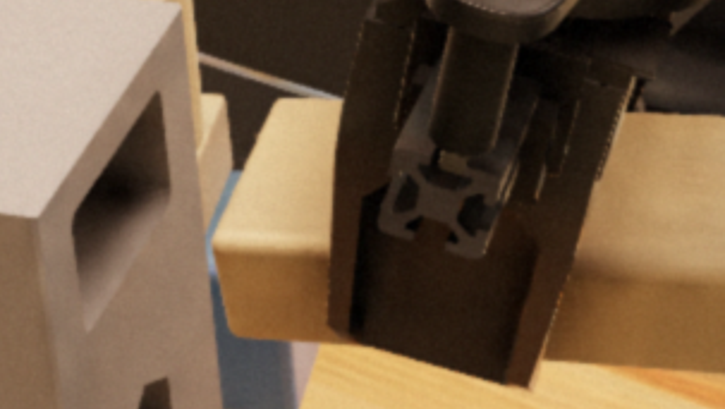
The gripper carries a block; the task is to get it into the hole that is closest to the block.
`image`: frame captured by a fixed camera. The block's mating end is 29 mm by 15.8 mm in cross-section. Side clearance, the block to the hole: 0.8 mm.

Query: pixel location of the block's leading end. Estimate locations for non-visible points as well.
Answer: (250, 214)
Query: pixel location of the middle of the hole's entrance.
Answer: (123, 209)
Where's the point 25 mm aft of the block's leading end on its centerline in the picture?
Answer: (453, 227)
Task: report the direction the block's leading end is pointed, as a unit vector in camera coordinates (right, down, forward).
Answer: [-0.93, -0.06, 0.36]
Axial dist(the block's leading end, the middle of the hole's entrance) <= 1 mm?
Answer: No
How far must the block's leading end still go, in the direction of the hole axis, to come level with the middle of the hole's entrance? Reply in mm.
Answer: 17 mm
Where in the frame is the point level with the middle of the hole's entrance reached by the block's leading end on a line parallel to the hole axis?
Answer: (120, 198)
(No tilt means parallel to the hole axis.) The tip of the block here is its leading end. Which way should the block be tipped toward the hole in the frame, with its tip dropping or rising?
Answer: rising
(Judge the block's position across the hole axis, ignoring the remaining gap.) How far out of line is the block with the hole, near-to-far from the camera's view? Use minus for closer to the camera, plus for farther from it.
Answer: -2 mm
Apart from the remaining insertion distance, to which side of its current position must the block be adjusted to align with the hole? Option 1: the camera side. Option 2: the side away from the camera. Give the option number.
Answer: 2
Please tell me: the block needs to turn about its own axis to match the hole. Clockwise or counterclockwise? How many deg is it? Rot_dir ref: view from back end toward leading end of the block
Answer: 5 degrees clockwise
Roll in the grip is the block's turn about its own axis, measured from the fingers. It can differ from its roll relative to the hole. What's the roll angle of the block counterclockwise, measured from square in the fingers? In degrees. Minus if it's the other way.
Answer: 6
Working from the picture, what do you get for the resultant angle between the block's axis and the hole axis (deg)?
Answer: 3
